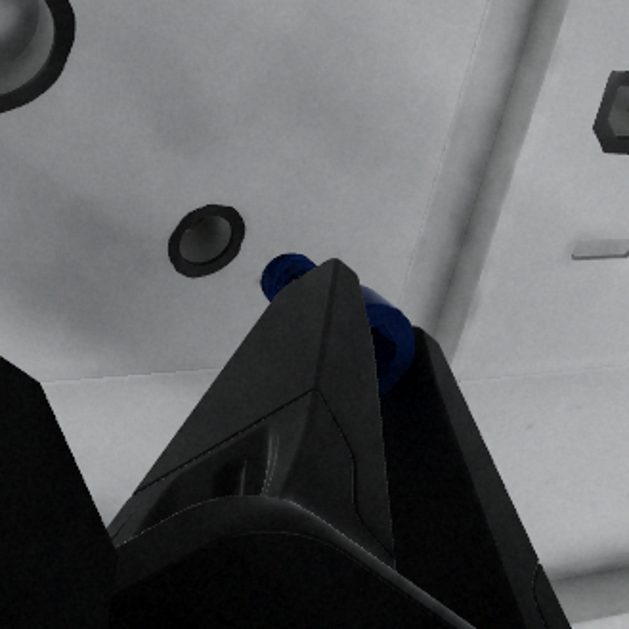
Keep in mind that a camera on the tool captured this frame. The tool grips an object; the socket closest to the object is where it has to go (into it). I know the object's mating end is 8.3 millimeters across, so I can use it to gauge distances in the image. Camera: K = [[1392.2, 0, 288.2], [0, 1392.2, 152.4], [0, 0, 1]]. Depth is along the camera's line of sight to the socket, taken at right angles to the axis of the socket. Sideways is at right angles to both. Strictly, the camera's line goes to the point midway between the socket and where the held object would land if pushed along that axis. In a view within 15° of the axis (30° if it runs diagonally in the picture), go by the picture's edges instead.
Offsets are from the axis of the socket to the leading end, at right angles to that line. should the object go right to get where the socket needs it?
no
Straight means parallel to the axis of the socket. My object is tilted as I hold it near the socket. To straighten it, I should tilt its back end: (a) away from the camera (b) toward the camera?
a
